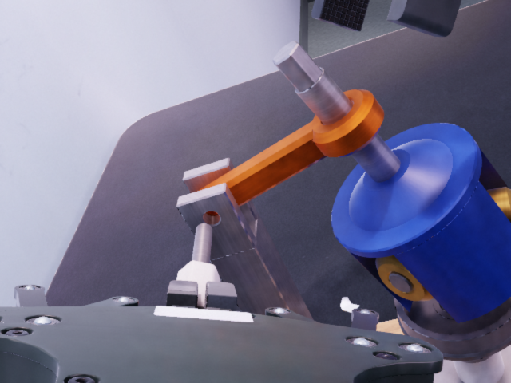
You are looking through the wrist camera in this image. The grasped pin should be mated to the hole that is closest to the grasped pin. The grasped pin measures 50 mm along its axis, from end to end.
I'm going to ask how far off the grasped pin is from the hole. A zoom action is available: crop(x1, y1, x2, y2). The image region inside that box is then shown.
crop(150, 180, 270, 300)
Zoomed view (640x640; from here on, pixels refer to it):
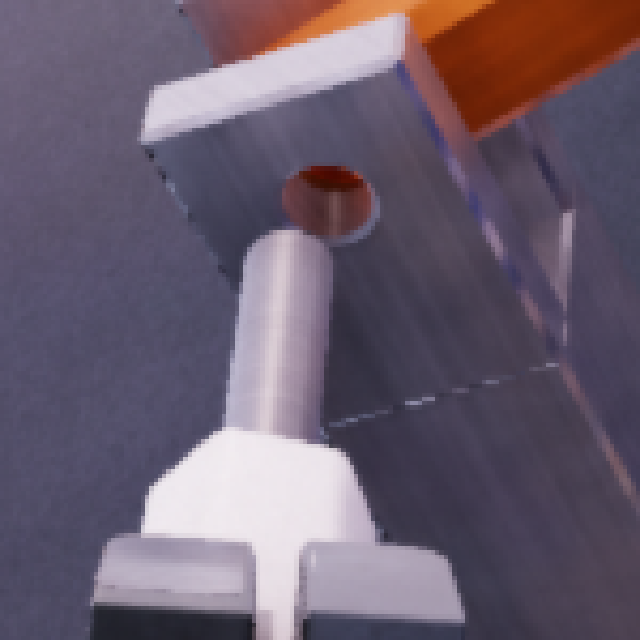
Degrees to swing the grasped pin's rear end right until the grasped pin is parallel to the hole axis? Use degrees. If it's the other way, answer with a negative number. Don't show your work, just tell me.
-2
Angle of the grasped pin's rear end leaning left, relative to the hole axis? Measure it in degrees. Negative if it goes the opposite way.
-2
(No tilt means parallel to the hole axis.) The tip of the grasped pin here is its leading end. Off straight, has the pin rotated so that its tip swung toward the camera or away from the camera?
Away from the camera
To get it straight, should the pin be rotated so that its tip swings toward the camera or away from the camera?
Toward the camera
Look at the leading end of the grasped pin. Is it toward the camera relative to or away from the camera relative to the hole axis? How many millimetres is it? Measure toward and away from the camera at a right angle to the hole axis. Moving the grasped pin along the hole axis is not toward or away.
Toward, 0.1 mm
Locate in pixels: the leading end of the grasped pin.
[290, 259]
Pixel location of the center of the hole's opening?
[326, 204]
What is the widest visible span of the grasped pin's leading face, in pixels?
88 px
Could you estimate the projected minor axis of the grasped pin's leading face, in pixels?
73 px
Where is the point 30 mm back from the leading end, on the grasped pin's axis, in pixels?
[260, 532]
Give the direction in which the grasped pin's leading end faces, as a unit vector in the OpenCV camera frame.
[-0.01, -0.50, 0.87]
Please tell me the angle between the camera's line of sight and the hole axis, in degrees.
41°
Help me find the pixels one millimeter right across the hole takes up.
14.3
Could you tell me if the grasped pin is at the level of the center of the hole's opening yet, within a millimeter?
No
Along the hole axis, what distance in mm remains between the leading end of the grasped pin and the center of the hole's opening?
6.4 mm
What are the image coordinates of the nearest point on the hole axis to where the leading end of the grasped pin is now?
[316, 264]
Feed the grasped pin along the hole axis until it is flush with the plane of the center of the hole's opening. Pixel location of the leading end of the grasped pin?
[300, 199]
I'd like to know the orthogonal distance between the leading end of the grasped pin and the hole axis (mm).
1.9 mm
